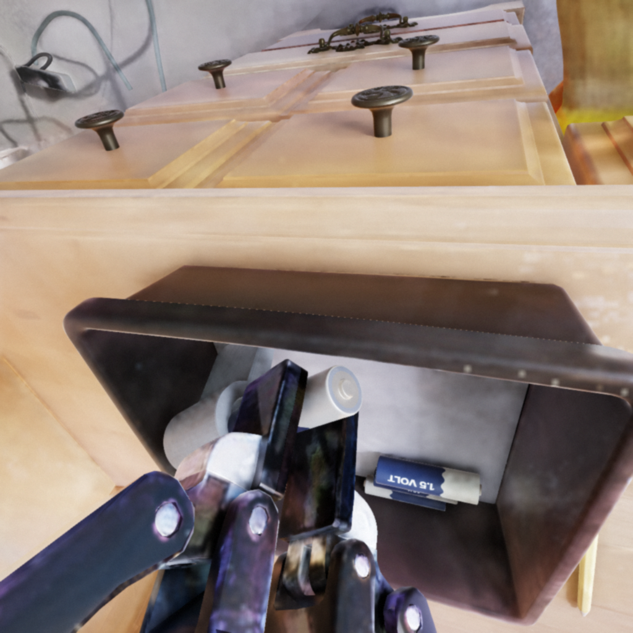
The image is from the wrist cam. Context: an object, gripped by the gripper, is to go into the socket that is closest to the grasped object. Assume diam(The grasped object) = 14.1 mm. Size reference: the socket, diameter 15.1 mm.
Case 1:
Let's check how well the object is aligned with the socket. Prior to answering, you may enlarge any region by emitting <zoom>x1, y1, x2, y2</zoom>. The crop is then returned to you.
<zoom>200, 360, 360, 520</zoom>
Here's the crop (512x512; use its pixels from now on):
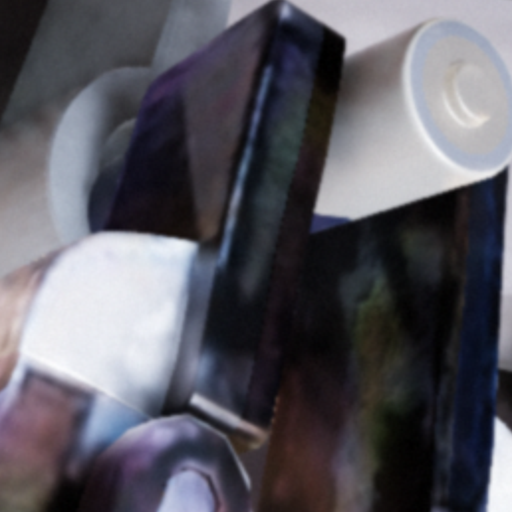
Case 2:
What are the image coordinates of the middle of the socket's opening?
(157, 182)
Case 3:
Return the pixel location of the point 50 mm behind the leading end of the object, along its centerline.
(473, 91)
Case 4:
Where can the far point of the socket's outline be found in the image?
(207, 161)
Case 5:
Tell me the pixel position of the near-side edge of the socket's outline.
(103, 205)
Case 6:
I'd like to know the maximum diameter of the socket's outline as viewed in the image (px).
137 px
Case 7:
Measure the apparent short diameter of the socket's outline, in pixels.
112 px
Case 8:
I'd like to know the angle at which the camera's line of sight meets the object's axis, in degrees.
35 deg
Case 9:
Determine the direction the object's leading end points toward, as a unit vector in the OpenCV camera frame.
[-0.67, 0.38, 0.64]
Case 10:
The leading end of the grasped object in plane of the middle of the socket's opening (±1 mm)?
Yes
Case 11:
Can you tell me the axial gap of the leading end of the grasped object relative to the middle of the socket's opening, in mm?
0.9 mm
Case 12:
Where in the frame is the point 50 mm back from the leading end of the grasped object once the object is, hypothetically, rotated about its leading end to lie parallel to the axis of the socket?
(466, 79)
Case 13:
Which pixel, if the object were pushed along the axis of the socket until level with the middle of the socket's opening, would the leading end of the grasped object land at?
(137, 218)
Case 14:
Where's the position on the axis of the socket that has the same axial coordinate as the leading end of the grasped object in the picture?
(161, 180)
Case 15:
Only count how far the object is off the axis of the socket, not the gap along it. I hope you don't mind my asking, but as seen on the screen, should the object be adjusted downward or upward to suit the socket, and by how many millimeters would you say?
Upward, 2.8 mm
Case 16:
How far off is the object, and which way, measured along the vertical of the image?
2.8 mm toward the bottom
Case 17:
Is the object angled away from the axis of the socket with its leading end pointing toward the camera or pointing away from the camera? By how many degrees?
0 deg
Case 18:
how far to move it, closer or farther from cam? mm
farther, 4.1 mm
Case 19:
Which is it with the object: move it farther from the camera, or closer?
Move it farther from the camera, 4.1 mm.
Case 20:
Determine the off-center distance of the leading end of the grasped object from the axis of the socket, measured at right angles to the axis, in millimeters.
5.0 mm
